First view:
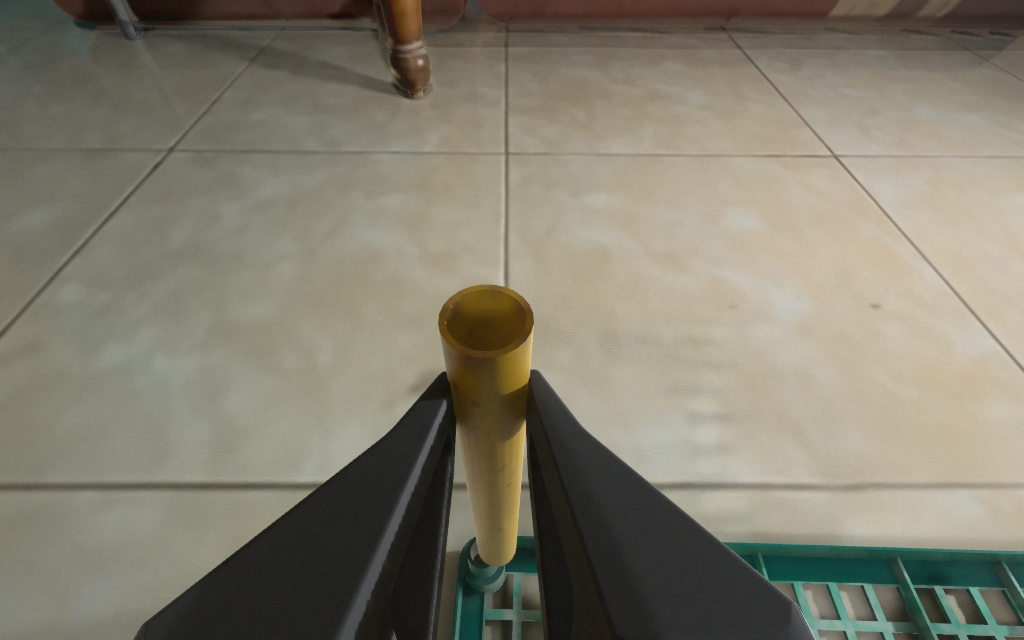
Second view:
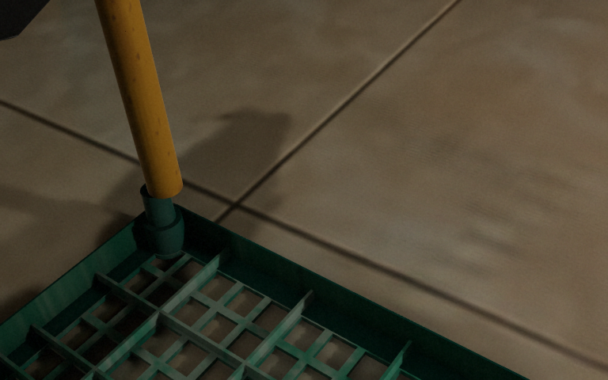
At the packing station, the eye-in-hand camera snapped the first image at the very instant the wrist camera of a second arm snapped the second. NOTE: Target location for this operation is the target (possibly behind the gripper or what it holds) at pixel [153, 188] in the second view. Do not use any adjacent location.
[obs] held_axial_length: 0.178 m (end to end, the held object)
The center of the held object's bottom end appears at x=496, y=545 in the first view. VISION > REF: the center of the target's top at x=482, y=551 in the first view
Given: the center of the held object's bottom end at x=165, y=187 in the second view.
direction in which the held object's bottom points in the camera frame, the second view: [0.07, 0.76, 0.65]
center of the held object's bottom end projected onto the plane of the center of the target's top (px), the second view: x=166, y=190
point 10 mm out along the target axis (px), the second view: x=149, y=175
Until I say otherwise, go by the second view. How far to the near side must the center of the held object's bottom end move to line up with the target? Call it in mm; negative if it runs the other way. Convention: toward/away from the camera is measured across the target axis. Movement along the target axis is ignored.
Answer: -4.7
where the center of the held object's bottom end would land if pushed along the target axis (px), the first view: x=497, y=546
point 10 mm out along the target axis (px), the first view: x=481, y=546
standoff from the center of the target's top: 2.6 mm
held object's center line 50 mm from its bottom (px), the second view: x=146, y=112
